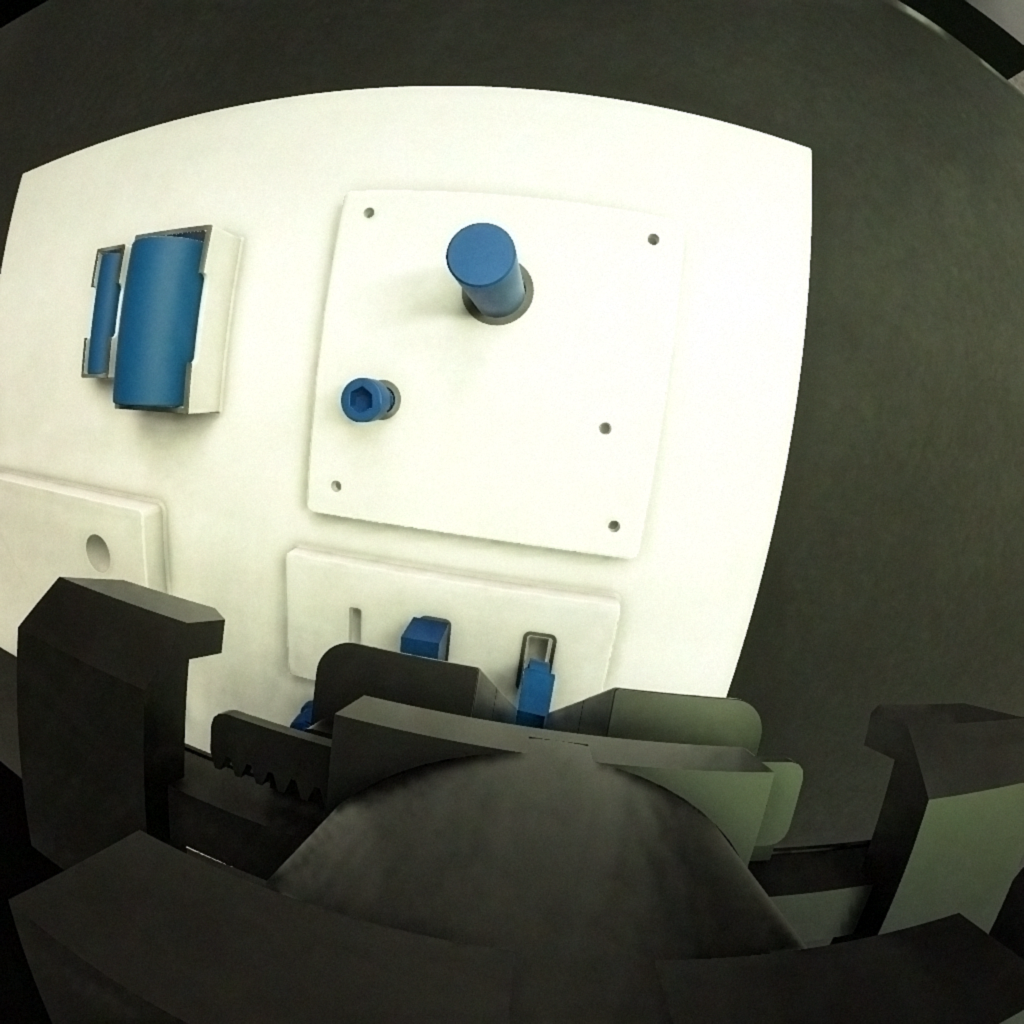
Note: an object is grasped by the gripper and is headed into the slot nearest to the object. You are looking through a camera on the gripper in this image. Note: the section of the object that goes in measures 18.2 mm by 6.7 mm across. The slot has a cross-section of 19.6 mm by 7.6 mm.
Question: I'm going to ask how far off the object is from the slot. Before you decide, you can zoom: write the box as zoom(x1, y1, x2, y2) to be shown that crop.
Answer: zoom(470, 610, 600, 740)
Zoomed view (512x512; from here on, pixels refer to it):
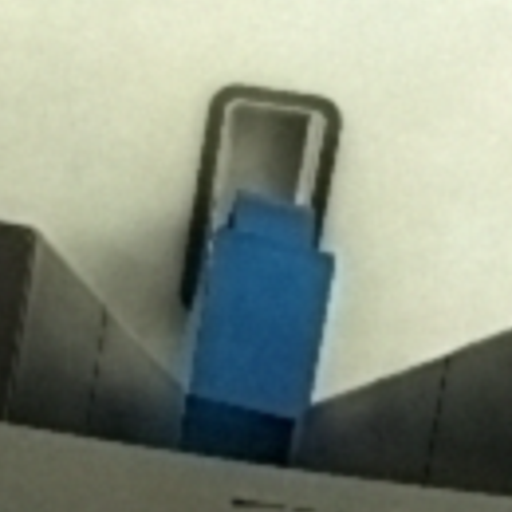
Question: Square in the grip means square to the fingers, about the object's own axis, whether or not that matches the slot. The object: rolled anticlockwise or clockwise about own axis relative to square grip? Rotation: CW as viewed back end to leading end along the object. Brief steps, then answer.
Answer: Across its leading end, its midline runs from [210, 276] to [285, 295]
Square in the fingers, that would run from [209, 280] to [286, 291]
So it's rolled about 7° clockwise
Answer: clockwise
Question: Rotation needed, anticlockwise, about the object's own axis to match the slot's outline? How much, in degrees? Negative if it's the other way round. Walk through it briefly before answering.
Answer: Across its leading end, its midline runs from [210, 276] to [285, 295]
Matched to the slot, that would run from [209, 280] to [286, 291]
So it's rolled about 7° clockwise
Answer: 7
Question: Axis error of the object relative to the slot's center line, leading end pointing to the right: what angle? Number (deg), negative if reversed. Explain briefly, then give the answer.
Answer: Leading end at [248, 286]
20 mm back along its center line: [235, 415]
If it were straight, that would be at [239, 413]
The difference has a component of 4.0 px to the left
At about 12.94 px/mm, that's 4.0 / 12.94 = 0.3 mm
Its back end leans asin(0.3 / 20) = 1° that way, so its leading end points to the right
Answer: 1
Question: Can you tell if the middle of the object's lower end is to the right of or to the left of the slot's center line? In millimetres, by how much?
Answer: 0.5 mm left
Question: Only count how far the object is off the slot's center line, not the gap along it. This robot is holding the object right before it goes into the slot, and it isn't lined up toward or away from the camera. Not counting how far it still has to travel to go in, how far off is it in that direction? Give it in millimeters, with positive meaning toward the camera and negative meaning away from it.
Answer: -6.0 mm
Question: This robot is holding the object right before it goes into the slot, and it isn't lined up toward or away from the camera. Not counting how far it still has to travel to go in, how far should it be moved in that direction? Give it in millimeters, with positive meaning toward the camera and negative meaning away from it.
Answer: +6.0 mm
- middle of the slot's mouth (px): [259, 210]
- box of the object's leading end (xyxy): [184, 188, 314, 379]
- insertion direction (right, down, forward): [0.07, -0.20, 0.98]
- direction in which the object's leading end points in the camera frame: [0.09, -0.21, 0.97]
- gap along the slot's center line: 2.9 mm
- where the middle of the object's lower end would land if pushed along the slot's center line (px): [249, 269]
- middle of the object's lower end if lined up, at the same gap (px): [258, 226]
